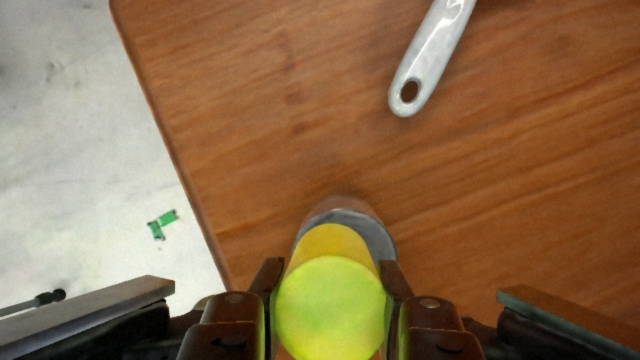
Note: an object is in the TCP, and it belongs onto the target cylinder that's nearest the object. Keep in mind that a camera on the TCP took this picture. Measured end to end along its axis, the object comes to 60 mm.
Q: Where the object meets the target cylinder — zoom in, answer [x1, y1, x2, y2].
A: [240, 150, 450, 360]
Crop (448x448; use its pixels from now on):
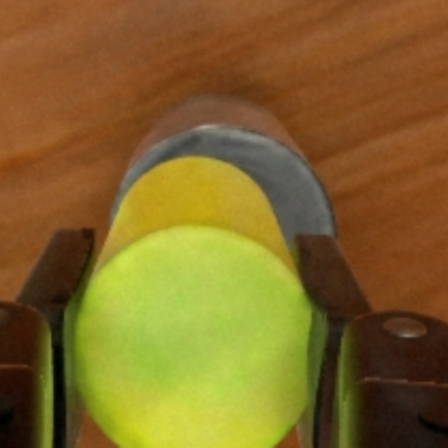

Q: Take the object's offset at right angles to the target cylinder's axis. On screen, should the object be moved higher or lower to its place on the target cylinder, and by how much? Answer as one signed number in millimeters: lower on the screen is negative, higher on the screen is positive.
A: -2 mm

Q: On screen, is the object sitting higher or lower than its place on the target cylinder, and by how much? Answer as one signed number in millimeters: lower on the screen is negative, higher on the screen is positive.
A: +2 mm

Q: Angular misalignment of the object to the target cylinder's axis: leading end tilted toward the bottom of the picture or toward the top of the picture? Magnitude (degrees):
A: down, 1.5°

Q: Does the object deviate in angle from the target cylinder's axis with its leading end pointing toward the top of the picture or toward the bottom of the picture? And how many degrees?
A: down, 1.5°
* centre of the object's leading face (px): (195, 236)
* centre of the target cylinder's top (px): (222, 240)
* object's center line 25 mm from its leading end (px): (195, 272)

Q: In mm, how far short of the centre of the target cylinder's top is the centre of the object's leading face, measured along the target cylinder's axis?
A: Unclear when looking along the axis: probably 0 to 17 mm. A look from the side would settle it.
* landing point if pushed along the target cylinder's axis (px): (195, 229)
